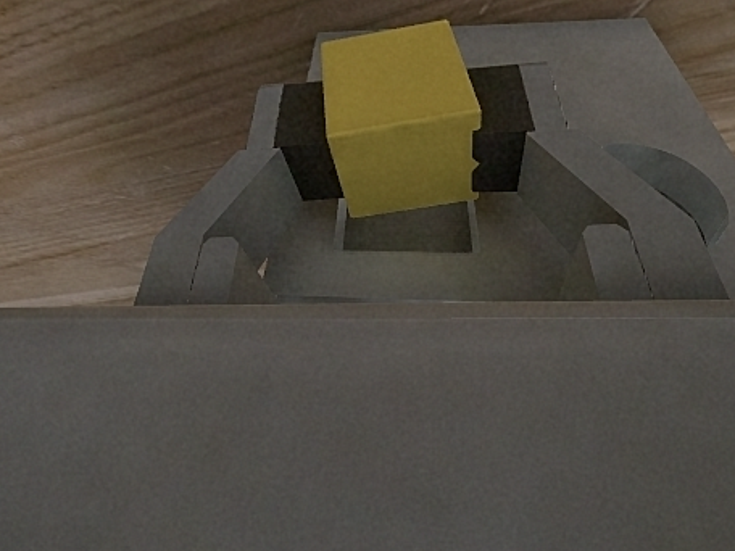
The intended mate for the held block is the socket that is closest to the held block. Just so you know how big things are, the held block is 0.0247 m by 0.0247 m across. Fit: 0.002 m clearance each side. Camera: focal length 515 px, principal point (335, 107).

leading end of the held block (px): (404, 159)
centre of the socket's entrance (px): (405, 193)
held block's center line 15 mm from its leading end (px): (397, 110)
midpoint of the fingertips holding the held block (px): (399, 91)
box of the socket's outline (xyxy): [333, 145, 480, 253]
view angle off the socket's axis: 39°
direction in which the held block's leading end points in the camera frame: [0.18, 0.68, 0.71]
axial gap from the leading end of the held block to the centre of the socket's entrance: 8.9 mm
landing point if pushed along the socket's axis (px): (405, 187)
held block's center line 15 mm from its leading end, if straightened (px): (402, 105)

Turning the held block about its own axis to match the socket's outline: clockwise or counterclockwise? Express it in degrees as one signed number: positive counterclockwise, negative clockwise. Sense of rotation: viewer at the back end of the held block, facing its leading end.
-9

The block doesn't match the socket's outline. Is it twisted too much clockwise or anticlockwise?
anticlockwise

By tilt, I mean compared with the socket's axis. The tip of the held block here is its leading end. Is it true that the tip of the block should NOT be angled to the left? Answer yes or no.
no

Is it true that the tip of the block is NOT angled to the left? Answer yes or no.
yes

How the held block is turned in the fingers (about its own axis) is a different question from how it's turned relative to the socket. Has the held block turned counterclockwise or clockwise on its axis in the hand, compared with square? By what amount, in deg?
7° counterclockwise

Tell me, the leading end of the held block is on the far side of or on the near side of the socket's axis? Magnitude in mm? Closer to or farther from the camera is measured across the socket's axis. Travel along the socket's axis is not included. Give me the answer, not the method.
1.8 mm to the far side

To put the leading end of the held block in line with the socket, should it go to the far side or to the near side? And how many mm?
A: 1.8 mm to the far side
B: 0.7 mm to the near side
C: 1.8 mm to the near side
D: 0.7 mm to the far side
C

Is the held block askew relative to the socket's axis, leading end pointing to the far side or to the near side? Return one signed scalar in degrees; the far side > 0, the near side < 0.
5

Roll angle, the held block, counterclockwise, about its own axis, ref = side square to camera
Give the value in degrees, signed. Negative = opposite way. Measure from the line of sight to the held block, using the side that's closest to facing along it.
3
